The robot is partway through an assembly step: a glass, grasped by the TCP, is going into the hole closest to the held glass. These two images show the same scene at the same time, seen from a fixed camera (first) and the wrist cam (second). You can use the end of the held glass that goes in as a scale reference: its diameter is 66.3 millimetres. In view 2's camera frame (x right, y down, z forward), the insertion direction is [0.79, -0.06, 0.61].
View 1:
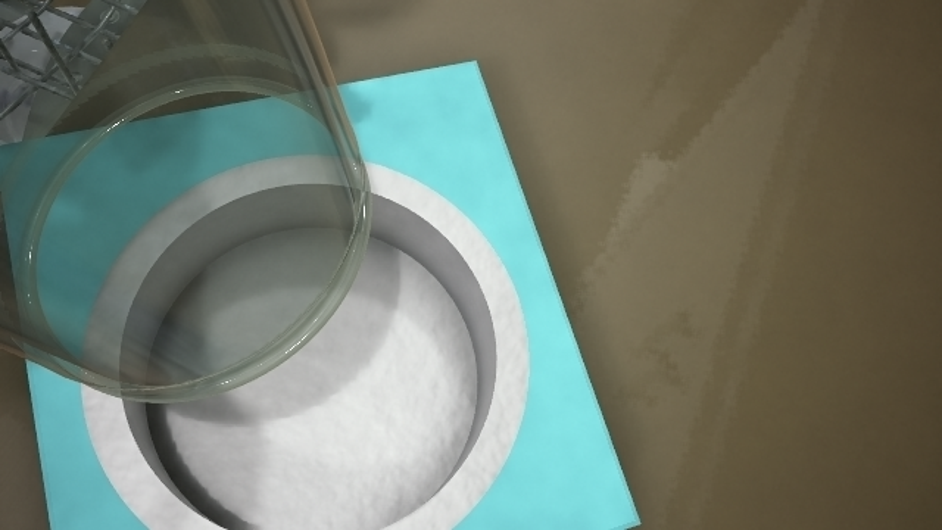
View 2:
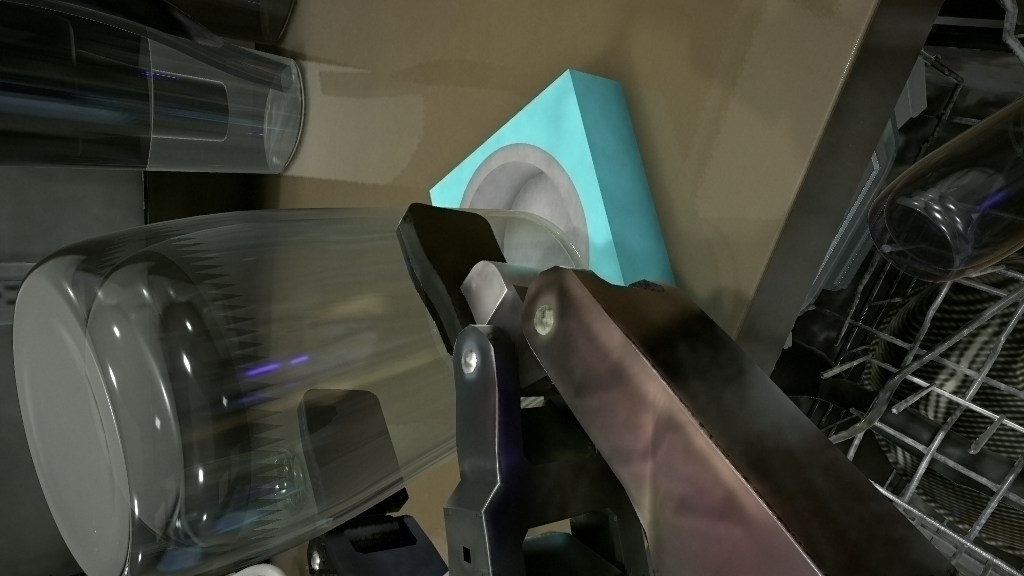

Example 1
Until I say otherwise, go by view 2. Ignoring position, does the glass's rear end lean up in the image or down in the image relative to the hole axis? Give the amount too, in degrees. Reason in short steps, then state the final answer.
Leading end at (515, 303)
50 mm back along its center line: (410, 333)
If it were straight, that would be at (380, 317)
The difference has a component of 15.5 px down in the image
At about 3.55 px/mm, that's 15.5 / 3.55 = 4.4 mm
Its rear end leans asin(4.4 / 50) = 5° that way, so its leading end points up in the image
=> Down, 5°
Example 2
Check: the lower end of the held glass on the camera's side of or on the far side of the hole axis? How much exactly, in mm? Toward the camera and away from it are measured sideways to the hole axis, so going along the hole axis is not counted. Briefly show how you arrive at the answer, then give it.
View 2: leading end at (515, 303), hole at (511, 253)
View 1: leading end at (197, 229), hole at (315, 350)
Let g be the gap along the axis, d the offset away from view 2's camera, and s the offset downward in view 2
s ≈ 18.4 mm
In view 2 it looks -1.1 mm out along the axis: 0.79 g + 0.61 d - 0.03 s = -1.1
In view 1 it looks -19.4 mm across the axis (right is positive): 1.0 d + 0.06 s = -19.4
Solving: g = 15.1 mm, d = -20.5 mm
=> Camera's side, 20.5 mm
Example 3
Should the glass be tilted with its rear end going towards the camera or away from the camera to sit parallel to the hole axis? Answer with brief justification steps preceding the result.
If it were straight, the glass would be seen about 52° from end-on
It's seen about 37° from end-on
Its rear end leans 52 - 37 = 15° towards the camera, so its leading end points away from the camera
=> Away
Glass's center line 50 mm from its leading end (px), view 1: (30, 47)
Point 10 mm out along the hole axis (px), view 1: (314, 336)
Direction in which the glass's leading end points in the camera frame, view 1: [0.12, 0.42, 0.90]
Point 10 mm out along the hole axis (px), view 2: (490, 254)
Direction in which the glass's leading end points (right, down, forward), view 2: [0.58, -0.14, 0.80]
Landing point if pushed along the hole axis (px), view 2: (549, 300)
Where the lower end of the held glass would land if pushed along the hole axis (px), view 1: (209, 260)
